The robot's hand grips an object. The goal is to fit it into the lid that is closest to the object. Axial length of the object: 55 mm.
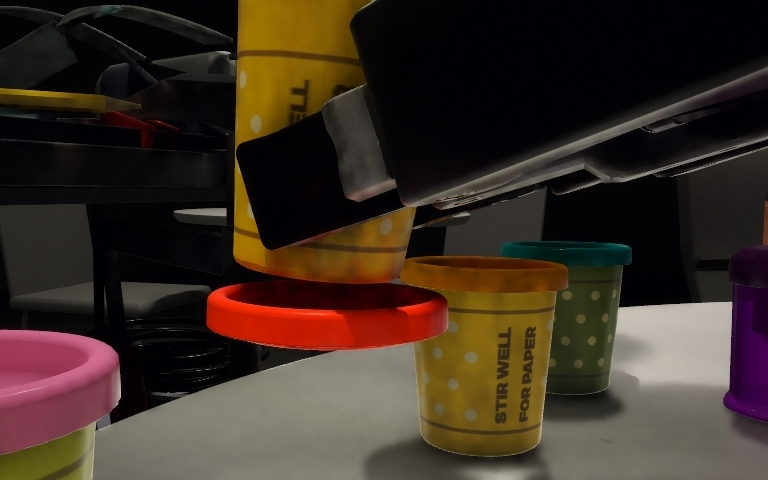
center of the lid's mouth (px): (329, 294)
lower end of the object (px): (317, 270)
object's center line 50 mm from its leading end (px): (344, 41)
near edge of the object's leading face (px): (315, 283)
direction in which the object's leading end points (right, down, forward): [-0.13, 0.99, 0.10]
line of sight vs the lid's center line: 82 degrees
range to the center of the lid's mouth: 17.2 cm
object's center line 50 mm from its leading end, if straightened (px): (318, 41)
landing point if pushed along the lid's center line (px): (317, 290)
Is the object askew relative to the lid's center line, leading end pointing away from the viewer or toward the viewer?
away
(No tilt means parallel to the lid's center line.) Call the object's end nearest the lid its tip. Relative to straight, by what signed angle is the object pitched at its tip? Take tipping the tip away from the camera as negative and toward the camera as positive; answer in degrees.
-2°
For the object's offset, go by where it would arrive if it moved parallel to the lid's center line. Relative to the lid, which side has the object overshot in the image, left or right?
Left
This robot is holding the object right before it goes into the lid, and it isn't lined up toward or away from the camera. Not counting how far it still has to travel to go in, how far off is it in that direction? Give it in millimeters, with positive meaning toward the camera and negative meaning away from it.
-6.4 mm
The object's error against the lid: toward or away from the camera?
Away
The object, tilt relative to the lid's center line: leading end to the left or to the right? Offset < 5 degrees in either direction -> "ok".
left
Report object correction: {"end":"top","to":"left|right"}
{"end":"top","to":"left"}
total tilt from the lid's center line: 7 degrees
